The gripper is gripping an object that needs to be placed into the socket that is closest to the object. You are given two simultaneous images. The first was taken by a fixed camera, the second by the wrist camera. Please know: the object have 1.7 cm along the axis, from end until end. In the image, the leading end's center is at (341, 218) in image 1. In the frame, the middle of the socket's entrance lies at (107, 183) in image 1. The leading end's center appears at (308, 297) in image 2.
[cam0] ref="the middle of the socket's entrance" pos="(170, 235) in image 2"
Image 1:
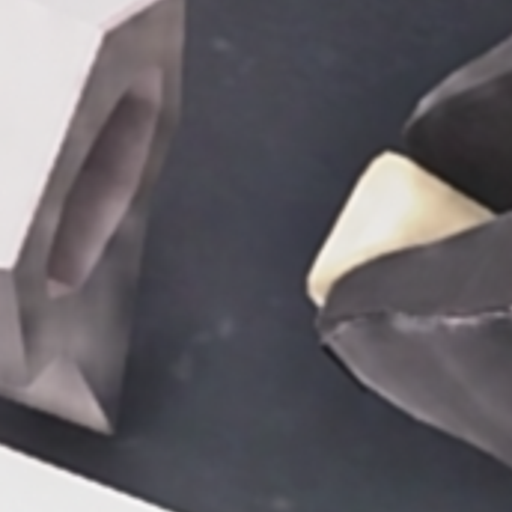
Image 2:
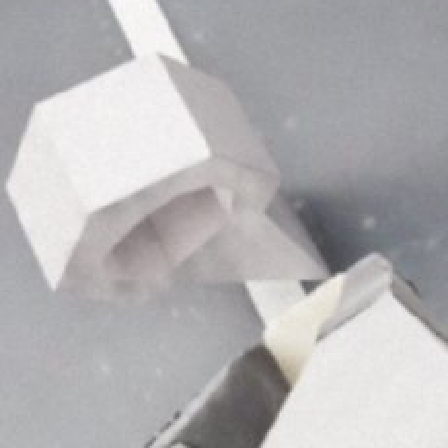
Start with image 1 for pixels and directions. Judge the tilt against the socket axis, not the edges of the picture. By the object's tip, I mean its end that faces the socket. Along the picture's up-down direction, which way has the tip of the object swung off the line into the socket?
Upward
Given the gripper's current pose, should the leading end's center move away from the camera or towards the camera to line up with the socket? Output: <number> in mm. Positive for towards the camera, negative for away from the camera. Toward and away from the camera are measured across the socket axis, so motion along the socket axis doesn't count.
+11
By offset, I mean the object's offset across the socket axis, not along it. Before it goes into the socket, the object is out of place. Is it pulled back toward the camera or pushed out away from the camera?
Pushed out
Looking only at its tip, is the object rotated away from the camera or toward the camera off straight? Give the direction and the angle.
Toward the camera, 9.1°
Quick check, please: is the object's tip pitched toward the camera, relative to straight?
Yes
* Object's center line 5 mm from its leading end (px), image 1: (392, 249)
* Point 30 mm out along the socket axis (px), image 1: (482, 326)
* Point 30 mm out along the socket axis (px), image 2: (271, 433)
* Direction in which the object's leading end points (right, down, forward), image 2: [-0.52, -0.82, 0.26]
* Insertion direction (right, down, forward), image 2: [-0.46, -0.75, 0.48]
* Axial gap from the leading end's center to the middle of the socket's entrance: 16 mm
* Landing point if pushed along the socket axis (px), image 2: (253, 199)
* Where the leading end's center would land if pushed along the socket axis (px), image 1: (159, 148)
